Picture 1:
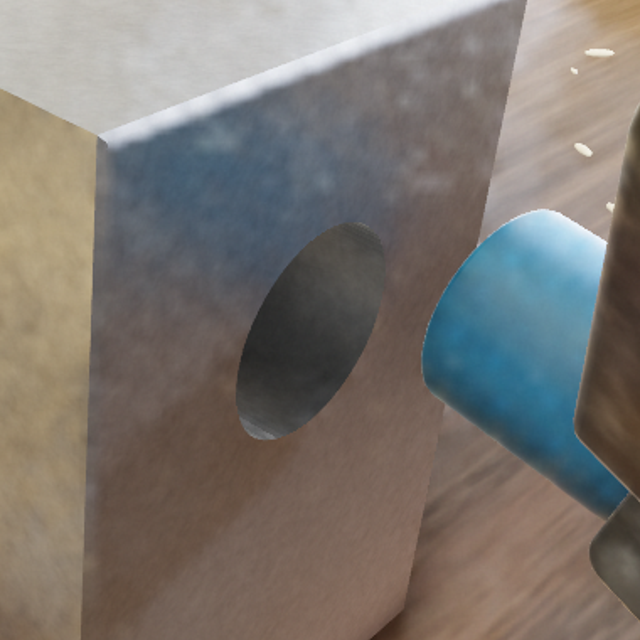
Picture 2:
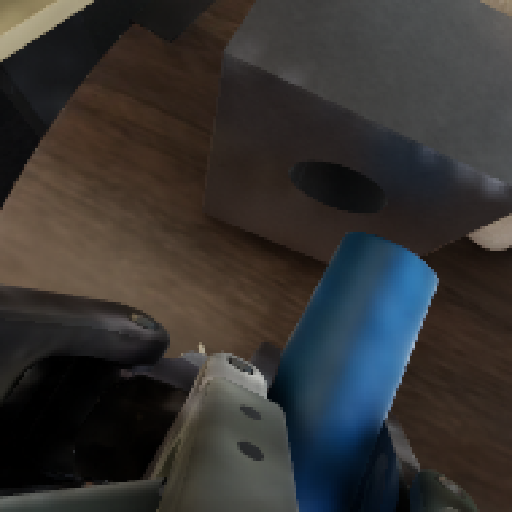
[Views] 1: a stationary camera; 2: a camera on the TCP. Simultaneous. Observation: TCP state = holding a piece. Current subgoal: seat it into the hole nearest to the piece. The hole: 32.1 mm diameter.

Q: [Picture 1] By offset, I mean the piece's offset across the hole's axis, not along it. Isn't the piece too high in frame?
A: Yes
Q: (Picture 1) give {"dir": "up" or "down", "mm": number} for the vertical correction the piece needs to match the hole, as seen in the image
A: {"dir": "down", "mm": 15}
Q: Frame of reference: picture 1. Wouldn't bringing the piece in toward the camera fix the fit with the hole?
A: Yes
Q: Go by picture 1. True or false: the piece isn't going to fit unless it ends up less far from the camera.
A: True
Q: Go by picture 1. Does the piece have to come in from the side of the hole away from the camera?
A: Yes
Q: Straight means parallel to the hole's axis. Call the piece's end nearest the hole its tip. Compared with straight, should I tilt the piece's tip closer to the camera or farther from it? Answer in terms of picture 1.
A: Closer to the camera.
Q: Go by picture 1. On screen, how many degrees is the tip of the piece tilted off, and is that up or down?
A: 8°, up
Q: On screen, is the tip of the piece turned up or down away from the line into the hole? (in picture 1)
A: up
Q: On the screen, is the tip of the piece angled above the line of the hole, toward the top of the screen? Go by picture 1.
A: Yes
